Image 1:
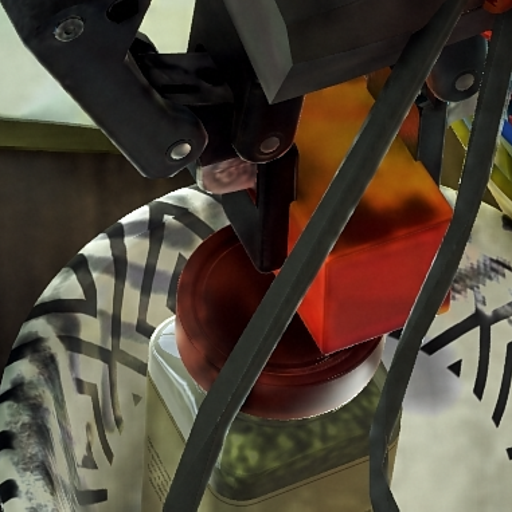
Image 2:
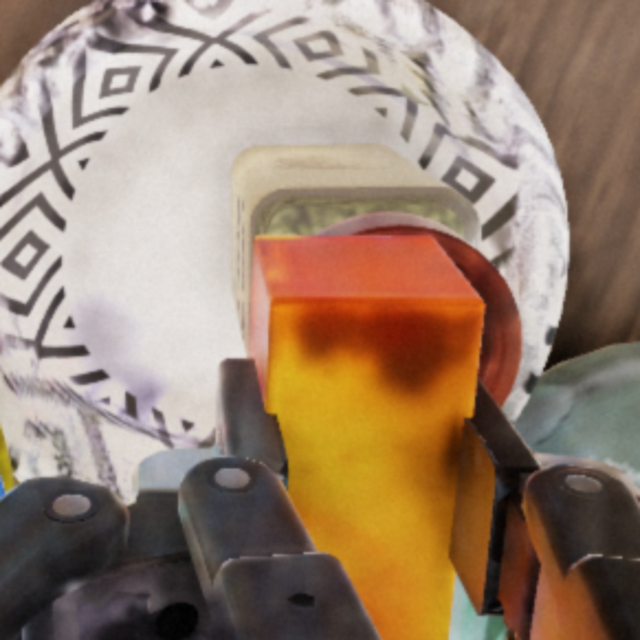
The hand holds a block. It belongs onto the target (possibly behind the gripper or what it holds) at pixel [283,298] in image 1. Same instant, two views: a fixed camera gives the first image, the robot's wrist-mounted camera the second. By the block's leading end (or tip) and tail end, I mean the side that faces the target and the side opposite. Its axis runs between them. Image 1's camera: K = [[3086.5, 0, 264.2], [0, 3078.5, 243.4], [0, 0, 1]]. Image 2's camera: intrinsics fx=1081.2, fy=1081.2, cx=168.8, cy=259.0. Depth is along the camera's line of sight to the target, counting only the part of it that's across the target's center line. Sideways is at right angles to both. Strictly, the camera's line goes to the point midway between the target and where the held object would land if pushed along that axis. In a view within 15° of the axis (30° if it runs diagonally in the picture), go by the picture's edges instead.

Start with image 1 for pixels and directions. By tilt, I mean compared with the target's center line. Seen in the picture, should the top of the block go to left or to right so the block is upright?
right
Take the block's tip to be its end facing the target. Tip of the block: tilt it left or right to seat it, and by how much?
Left by 3°
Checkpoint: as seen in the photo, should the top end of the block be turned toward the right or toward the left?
right
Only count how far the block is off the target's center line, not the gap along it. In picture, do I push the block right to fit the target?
No
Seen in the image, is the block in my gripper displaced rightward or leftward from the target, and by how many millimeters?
Rightward, 6.5 mm
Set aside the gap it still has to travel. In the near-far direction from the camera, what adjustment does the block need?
Move it nearer the camera.
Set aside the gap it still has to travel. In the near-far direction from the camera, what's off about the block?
It's too far from the camera.
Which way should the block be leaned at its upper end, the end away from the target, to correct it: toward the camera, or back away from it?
Toward the camera
